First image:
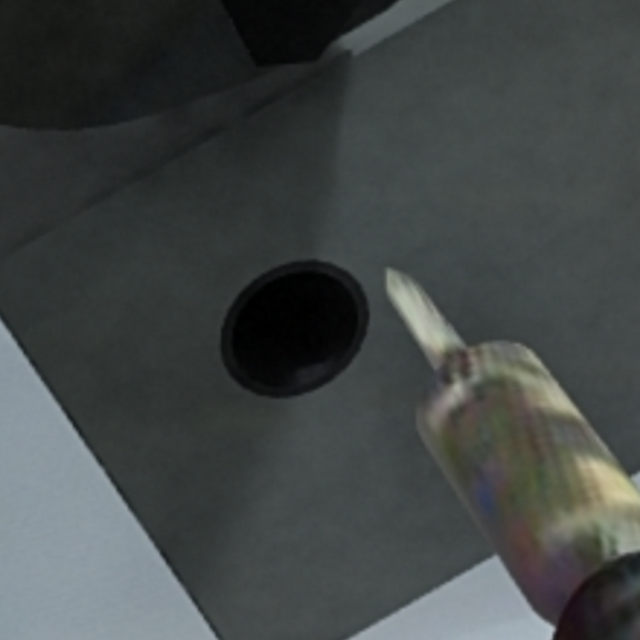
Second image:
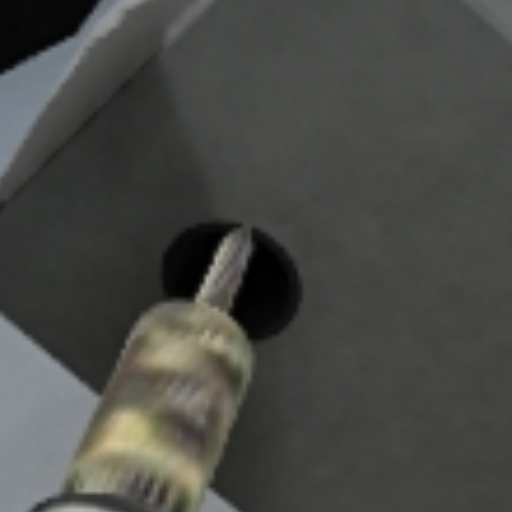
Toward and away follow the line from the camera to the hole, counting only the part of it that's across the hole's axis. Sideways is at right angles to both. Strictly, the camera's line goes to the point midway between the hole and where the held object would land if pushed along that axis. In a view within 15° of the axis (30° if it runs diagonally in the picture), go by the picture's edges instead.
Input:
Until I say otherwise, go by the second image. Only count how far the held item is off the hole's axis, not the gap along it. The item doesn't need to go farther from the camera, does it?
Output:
Yes, it does.
